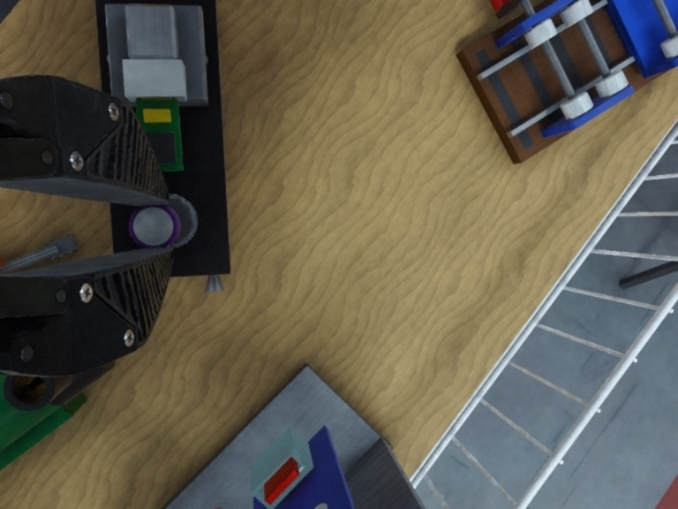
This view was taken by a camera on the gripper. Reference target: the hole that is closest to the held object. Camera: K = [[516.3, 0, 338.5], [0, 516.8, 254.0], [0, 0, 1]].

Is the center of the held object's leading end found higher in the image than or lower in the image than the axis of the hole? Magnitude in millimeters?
Lower, 2.0 mm
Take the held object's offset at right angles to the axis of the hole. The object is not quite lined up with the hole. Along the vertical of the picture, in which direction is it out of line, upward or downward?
Downward
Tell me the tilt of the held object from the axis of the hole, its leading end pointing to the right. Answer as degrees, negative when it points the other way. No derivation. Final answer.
0
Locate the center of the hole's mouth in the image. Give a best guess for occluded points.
(167, 221)
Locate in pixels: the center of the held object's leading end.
(158, 226)
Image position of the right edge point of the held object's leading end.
(181, 226)
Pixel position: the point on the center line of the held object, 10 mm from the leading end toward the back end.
(153, 226)
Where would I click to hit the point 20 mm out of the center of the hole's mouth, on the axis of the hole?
(158, 221)
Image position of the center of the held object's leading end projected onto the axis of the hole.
(164, 221)
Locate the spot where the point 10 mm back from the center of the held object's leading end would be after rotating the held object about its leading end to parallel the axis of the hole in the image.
(153, 226)
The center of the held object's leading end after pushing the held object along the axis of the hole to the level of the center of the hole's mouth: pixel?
(161, 226)
